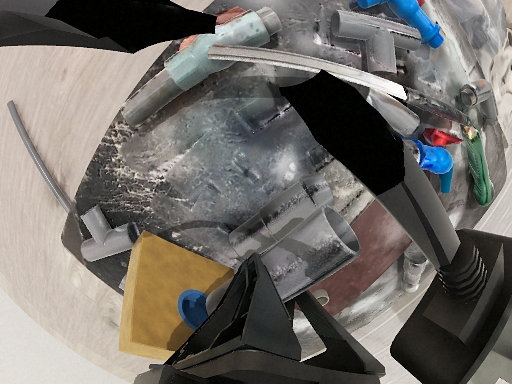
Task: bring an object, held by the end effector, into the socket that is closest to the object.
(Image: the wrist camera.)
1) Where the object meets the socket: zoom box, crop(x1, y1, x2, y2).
crop(150, 164, 370, 384)
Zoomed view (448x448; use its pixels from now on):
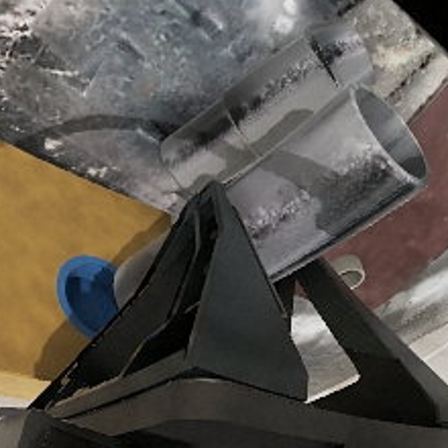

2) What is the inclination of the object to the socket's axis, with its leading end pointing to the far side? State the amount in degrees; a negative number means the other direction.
11

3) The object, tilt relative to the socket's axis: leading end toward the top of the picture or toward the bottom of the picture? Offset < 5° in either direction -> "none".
none

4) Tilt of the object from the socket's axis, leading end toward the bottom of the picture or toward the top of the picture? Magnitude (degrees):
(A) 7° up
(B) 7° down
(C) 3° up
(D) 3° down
C

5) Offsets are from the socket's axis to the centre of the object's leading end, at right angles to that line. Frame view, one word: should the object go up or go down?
up

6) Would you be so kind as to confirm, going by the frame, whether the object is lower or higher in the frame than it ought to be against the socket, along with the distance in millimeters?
Lower, 10 mm

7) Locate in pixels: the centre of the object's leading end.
(151, 294)

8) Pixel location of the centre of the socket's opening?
(101, 299)

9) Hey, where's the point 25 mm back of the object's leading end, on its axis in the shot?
(191, 271)

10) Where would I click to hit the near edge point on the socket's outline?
(75, 316)

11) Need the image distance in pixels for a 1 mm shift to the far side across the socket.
1.7

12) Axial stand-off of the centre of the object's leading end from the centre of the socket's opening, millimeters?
24 mm

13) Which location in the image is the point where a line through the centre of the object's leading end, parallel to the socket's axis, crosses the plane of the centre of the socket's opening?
(115, 318)
